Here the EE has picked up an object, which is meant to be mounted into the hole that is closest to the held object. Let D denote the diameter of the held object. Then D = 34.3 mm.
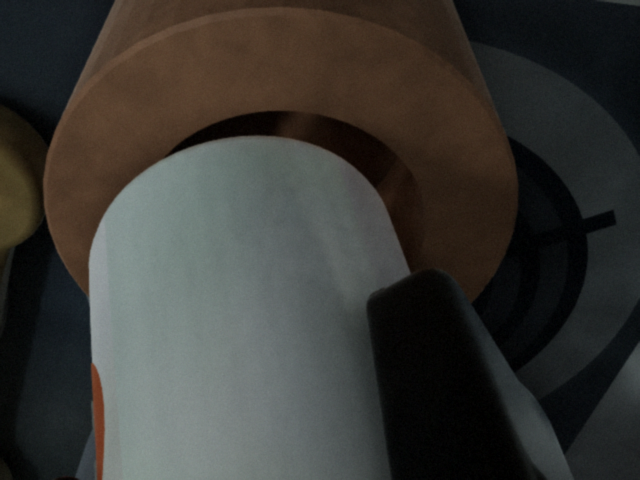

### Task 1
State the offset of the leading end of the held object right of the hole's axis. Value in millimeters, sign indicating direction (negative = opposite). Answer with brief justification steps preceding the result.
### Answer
Leading end at (244, 252), hole at (284, 233)
Gap along the axis ≈ 5.4 mm
Pushed straight in, it lands at (246, 222)
Its miss has a component of 38.1 px left
Scale that way ≈ 8.12 px/mm
Offset = 38.1 / 8.12 = 4.7 mm
=> -4.7
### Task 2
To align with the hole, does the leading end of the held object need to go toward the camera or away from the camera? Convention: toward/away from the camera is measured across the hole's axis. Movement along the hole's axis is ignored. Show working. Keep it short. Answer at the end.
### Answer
Leading end at (244, 252), hole at (284, 233)
Gap along the axis ≈ 5.4 mm
Pushed straight in, it lands at (246, 222)
Its miss has a component of 9.2 px toward the camera
Scale that way ≈ 6.15 px/mm
Offset = 9.2 / 6.15 = 1.5 mm
=> away
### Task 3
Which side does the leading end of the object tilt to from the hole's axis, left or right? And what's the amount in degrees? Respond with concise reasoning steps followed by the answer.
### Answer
Leading end at (244, 252)
20 mm back along its center line: (271, 390)
If it were straight, that would be at (232, 394)
The difference has a component of 38.9 px right
At about 10.45 px/mm, that's 38.9 / 10.45 = 3.7 mm
Its rear end leans asin(3.7 / 20) = 11° that way, so its leading end points left
=> 11 degrees left
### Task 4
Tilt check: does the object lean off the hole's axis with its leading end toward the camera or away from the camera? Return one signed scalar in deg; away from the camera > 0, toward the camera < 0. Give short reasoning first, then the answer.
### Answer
If it were straight, the object would be seen about 43° from end-on
It's seen about 42° from end-on
Its rear end leans 43 - 42 = 1° toward the camera, so its leading end points away from the camera
=> 1
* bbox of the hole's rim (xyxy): [140, 110, 425, 328]
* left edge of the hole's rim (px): (139, 226)
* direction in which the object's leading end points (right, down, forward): [-0.21, -0.65, 0.73]
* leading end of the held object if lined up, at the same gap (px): (283, 264)
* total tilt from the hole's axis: 11 degrees
